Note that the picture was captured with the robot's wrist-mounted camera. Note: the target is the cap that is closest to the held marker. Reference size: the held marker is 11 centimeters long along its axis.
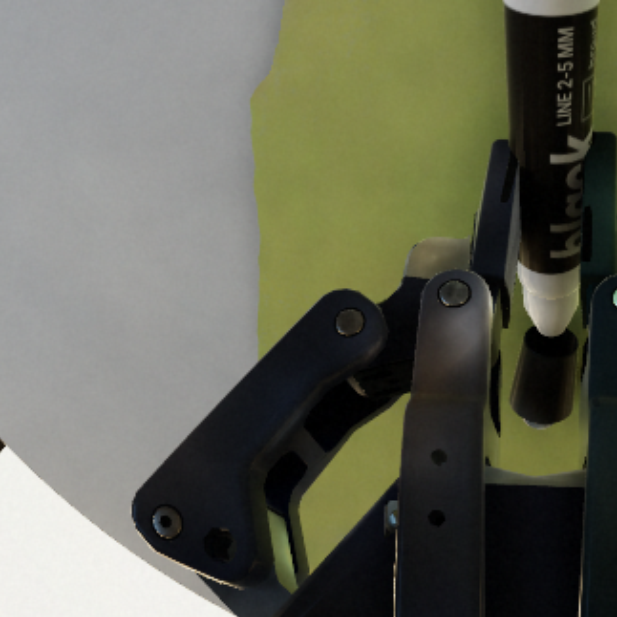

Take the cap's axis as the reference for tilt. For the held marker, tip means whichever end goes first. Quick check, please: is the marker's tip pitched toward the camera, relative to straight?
No

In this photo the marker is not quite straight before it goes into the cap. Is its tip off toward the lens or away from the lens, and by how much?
Away from the lens, 14°

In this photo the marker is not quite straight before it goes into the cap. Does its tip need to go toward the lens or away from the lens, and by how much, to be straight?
Toward the lens, 14°

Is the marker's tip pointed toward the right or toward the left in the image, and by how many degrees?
Toward the right, 6°

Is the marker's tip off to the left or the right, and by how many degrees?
The right, 6°

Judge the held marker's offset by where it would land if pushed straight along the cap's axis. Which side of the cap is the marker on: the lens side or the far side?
the far side
